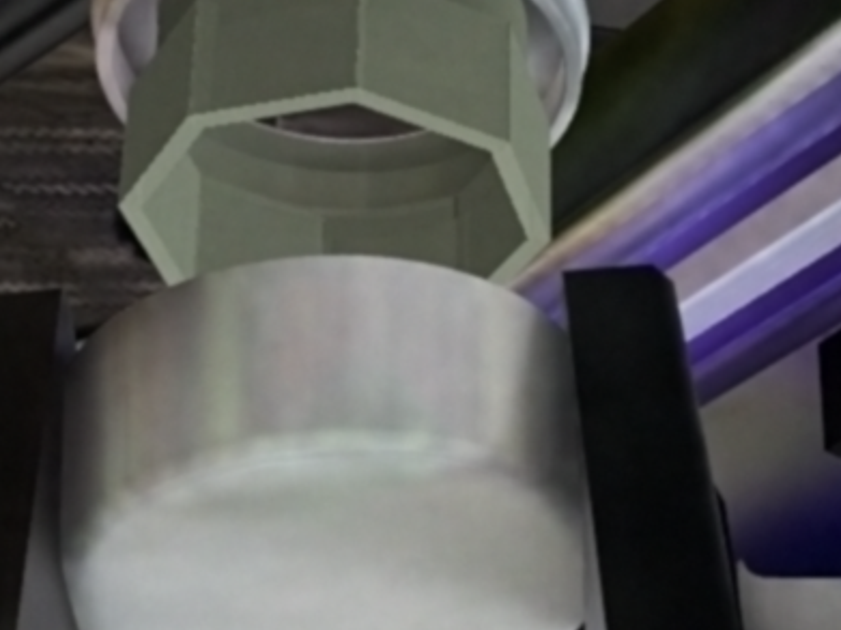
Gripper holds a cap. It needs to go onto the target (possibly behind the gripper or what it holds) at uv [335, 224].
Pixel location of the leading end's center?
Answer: (323, 413)
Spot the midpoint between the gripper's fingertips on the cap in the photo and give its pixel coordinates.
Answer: (327, 393)
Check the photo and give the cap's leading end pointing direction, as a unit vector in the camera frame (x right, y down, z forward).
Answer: [-0.05, -0.85, 0.53]
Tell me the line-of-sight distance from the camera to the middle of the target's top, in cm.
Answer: 18.7 cm
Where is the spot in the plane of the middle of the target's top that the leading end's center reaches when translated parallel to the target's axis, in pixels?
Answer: (333, 210)
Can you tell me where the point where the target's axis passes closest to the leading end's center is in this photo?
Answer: (325, 425)
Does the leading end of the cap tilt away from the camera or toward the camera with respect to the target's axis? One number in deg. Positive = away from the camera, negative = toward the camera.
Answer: 1
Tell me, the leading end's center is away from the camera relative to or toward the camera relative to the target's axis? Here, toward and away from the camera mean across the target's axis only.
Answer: Toward
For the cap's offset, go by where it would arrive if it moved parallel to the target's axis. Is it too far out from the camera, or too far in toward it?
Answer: Too far in toward the camera, 2 mm.
